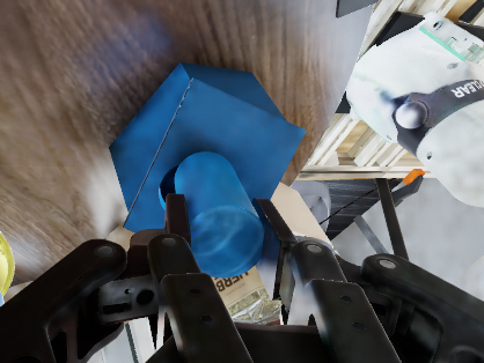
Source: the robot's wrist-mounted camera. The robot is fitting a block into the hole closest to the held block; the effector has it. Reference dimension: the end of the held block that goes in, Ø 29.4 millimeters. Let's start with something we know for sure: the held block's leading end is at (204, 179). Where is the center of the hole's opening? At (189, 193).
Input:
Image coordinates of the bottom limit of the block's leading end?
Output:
(203, 207)

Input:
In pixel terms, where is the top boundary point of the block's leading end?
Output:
(205, 151)

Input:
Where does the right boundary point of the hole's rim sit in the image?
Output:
(220, 193)

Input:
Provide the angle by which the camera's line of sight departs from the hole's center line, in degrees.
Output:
13 degrees

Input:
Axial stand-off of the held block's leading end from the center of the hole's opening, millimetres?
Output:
Hard to tell from nearly end-on: roughly 0 to 12 mm. A side view would help.

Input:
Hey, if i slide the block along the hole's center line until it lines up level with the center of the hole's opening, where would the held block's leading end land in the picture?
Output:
(203, 177)

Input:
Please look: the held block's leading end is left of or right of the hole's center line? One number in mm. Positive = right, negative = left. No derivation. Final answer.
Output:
7

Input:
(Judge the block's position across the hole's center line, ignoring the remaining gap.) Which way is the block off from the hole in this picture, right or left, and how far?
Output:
Right, 7 mm

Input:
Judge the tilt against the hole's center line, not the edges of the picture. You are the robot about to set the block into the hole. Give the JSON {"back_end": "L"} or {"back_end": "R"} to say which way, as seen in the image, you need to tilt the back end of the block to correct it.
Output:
{"back_end": "L"}

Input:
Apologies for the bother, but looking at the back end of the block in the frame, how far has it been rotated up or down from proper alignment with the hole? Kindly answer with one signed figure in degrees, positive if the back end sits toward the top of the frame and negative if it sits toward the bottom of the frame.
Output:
-11°

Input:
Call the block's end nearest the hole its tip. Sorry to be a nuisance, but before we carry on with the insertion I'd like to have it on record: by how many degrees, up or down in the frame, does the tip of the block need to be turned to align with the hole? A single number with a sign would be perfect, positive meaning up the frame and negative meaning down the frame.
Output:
-11°

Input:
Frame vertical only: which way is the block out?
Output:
Toward the top
